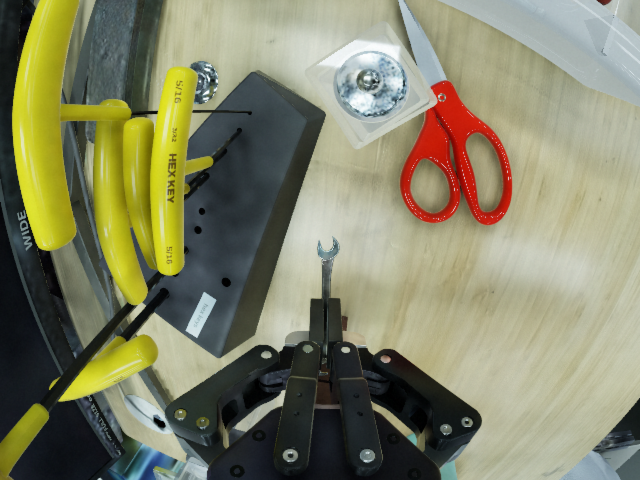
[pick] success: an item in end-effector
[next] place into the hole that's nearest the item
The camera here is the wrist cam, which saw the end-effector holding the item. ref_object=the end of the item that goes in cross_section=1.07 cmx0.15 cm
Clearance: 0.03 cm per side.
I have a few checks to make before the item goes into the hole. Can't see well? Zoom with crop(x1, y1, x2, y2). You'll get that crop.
crop(270, 310, 370, 410)
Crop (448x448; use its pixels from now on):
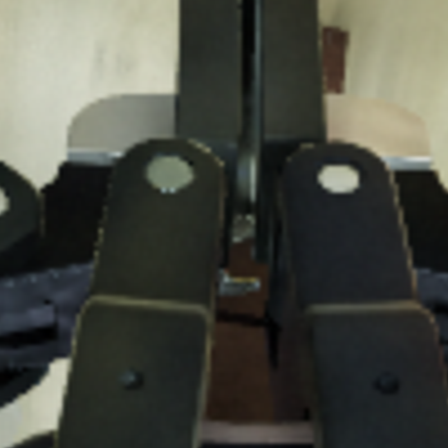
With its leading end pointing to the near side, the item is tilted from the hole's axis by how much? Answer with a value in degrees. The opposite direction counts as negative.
14.0
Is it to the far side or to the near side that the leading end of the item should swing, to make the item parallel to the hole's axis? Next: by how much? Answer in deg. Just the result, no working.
14.0° to the far side
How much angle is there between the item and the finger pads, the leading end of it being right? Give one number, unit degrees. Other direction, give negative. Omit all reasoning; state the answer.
0.1
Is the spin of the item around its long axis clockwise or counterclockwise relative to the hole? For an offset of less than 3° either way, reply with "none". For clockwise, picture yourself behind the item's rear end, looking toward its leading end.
Counterclockwise
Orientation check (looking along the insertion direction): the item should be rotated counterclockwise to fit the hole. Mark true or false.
False
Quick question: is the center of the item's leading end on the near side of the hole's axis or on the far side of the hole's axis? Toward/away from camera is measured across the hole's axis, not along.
Far side
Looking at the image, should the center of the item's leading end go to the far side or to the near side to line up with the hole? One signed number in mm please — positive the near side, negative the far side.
4.0
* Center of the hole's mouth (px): (249,320)
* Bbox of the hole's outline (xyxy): [208, 308, 290, 332]
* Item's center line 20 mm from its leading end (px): (237,174)
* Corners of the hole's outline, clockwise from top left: (211,308), (290,321), (288,332), (208,319)
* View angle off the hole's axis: 40.9°
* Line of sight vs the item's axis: 55.9°
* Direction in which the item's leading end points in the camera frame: [-0.05, 0.98, 0.18]
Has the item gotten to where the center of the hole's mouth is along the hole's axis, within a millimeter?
Yes
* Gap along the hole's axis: 0.8 mm
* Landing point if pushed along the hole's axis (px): (229,298)
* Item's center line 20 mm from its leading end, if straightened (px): (236,196)
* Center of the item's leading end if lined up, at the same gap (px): (249,316)
